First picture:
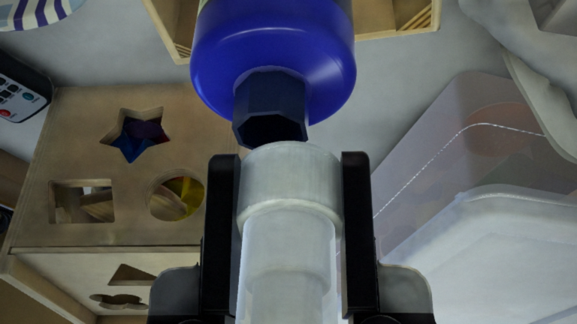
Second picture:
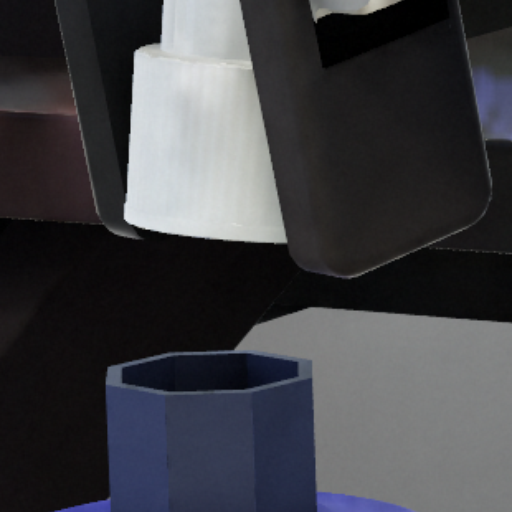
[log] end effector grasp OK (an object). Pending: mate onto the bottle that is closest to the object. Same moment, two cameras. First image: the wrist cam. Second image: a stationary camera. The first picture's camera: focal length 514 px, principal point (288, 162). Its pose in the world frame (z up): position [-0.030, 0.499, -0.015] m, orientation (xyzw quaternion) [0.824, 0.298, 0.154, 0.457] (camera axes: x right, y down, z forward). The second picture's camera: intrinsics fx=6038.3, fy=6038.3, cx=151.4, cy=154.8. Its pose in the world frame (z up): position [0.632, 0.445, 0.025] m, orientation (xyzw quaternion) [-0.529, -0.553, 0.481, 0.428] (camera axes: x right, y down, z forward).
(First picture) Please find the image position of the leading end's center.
(290, 174)

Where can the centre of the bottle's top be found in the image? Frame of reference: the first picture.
(270, 134)

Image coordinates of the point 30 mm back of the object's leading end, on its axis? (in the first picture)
(287, 279)

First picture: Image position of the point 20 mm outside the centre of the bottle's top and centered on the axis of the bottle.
(268, 195)

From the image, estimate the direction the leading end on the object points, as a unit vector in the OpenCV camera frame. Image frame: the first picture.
[0.02, -0.78, 0.62]

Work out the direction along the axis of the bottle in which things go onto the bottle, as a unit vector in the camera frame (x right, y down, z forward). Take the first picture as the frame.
[0.02, -0.84, 0.53]

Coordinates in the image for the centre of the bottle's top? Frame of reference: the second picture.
(209, 371)

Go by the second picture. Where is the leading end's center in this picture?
(263, 226)

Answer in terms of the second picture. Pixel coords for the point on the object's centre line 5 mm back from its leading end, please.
(266, 176)

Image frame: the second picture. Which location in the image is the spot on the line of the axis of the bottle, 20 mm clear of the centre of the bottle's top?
(203, 175)

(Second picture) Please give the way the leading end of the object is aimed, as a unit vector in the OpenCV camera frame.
[-0.05, 0.99, 0.10]

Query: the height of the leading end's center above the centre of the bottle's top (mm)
15.2 mm

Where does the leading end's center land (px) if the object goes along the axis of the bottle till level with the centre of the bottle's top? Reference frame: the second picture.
(268, 376)

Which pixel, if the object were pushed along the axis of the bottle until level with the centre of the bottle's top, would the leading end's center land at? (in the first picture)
(291, 128)

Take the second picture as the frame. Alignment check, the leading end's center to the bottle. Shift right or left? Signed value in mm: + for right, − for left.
-5.9

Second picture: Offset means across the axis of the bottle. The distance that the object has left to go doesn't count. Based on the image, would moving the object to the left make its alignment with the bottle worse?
No

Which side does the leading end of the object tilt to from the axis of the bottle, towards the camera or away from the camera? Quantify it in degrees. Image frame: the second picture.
Towards, 4°

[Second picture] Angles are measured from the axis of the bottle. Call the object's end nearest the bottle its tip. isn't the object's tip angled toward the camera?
yes

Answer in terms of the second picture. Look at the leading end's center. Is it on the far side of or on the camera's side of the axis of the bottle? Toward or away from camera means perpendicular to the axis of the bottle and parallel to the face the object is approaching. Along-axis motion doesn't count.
Camera's side

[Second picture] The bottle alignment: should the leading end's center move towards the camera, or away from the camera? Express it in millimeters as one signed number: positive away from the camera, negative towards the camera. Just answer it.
3.1

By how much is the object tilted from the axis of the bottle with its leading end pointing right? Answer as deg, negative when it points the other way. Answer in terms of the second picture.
-5

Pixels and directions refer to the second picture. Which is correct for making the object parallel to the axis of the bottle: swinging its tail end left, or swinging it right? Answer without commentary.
Left
